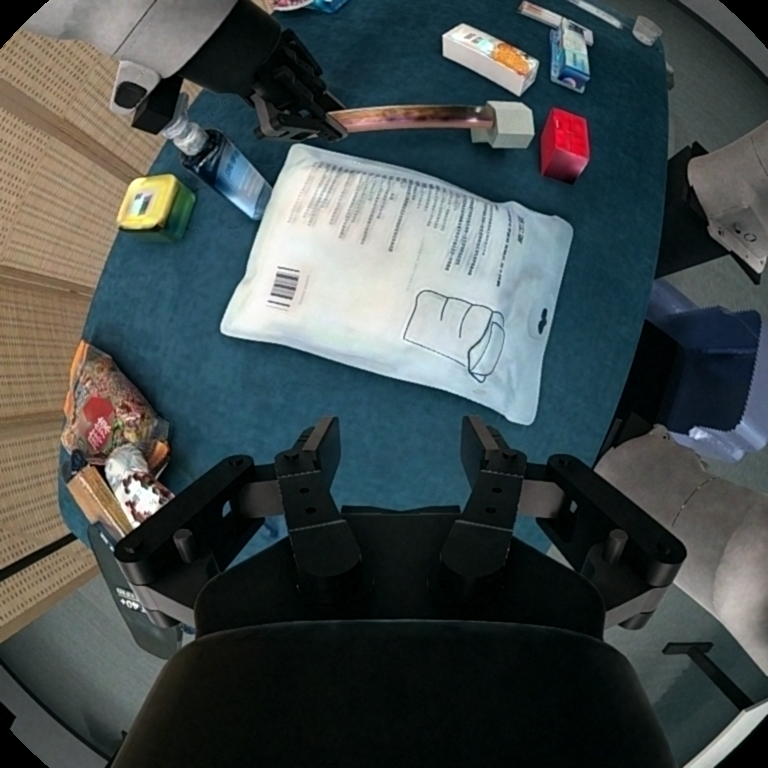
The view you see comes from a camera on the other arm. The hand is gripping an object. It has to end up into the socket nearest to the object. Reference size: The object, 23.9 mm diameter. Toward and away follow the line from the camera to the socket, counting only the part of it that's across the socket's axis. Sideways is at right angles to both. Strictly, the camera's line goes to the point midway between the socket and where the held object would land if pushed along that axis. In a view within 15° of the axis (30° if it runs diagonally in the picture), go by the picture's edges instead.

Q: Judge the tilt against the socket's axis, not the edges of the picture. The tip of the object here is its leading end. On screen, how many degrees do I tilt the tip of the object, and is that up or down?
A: 3°, up
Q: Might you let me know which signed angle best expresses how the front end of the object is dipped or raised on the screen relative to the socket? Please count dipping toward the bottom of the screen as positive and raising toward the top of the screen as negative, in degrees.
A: +3°
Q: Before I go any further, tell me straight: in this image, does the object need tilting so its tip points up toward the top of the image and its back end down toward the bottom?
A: Yes
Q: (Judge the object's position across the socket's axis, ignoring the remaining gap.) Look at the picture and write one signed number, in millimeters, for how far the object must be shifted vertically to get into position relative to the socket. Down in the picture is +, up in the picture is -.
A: +6.9 mm
